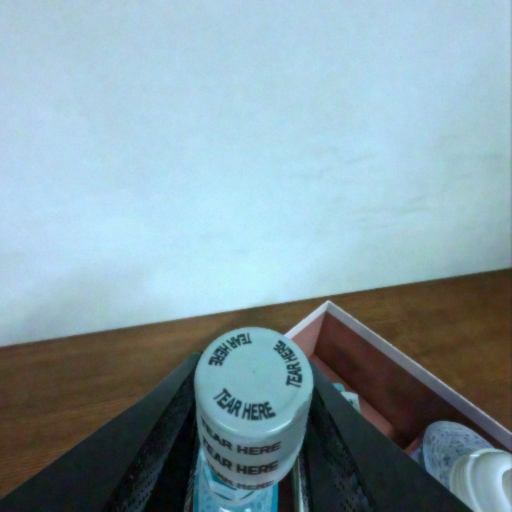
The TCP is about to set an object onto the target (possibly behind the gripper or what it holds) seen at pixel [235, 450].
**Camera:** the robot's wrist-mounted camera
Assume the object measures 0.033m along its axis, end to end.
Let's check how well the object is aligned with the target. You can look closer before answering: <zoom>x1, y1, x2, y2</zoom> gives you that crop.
<zoom>120, 282, 350, 512</zoom>
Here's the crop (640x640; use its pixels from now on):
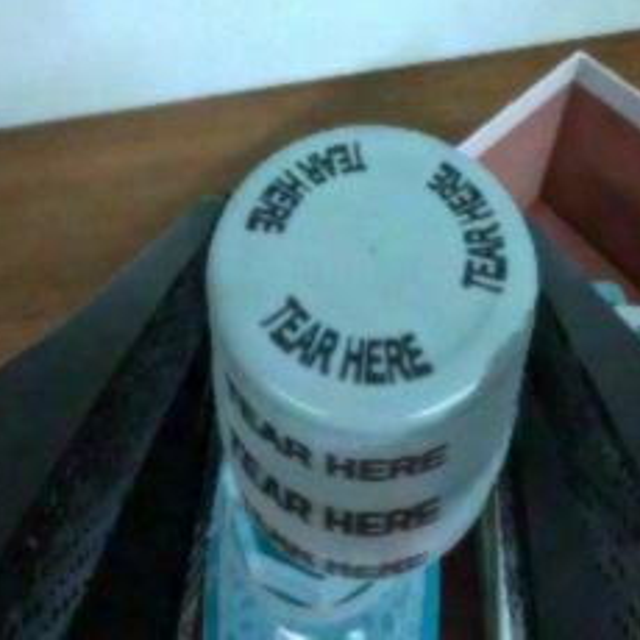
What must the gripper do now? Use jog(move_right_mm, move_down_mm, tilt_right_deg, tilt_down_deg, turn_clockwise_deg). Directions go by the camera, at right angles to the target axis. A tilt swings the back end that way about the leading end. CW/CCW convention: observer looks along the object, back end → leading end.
jog(-5.9, -0.2, -1, 7, 0)
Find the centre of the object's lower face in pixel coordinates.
(364, 412)
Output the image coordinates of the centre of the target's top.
(320, 469)
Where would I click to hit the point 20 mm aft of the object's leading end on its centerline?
(369, 318)
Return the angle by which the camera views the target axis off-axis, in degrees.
14
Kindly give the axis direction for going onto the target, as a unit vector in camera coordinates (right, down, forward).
[-0.02, 0.76, 0.65]
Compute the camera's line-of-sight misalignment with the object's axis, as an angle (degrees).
24
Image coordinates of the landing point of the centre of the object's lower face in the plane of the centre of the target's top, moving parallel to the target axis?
(362, 471)
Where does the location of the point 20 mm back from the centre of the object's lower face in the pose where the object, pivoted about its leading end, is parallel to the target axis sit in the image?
(366, 344)
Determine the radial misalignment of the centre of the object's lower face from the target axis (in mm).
5.9
